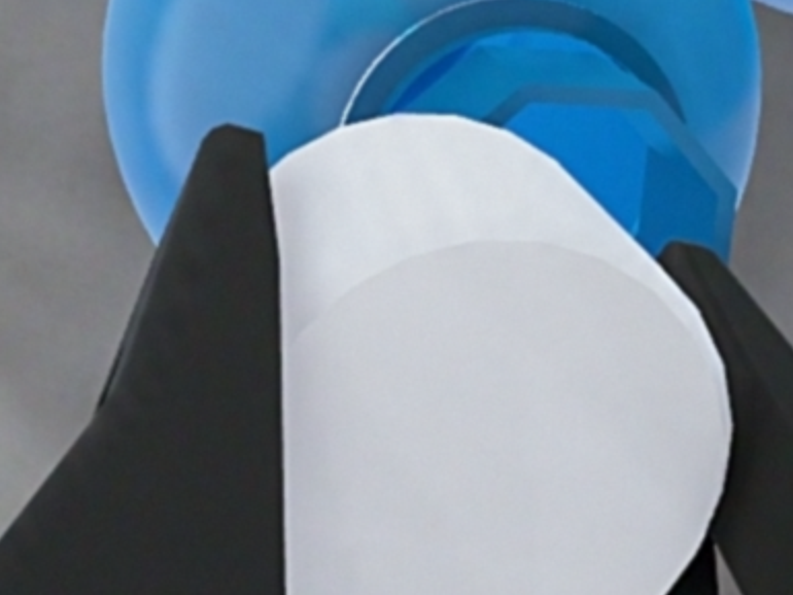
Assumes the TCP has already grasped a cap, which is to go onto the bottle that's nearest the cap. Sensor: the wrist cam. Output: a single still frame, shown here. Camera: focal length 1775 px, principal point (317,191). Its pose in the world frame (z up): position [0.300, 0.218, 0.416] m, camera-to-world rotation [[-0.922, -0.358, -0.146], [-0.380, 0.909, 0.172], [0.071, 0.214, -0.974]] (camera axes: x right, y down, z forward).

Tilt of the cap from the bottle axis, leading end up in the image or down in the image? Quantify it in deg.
Up, 4°
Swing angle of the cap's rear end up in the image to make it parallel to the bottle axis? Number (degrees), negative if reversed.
4
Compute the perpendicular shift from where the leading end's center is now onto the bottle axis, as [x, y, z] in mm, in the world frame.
[-10.4, -8.7, 0.0]
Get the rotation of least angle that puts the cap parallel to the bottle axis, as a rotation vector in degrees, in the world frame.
[2, 5, 0]
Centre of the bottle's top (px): (573,244)
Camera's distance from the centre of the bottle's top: 13.3 cm
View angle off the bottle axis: 19°
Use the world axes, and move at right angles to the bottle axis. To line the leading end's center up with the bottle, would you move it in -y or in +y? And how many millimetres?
-y, 8.7 mm
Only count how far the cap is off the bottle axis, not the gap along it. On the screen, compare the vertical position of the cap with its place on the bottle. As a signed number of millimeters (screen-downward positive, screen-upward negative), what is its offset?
+4.0 mm
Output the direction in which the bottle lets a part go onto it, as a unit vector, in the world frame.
[0.00, 0.00, -1.00]
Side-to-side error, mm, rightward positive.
-13.0 mm
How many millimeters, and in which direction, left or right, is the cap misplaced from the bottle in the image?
13.0 mm, left
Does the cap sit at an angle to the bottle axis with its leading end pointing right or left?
Left
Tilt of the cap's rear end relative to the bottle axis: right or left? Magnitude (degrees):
Right, 4°
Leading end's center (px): (409,325)
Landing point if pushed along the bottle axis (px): (398,300)
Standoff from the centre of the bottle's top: 6.5 mm
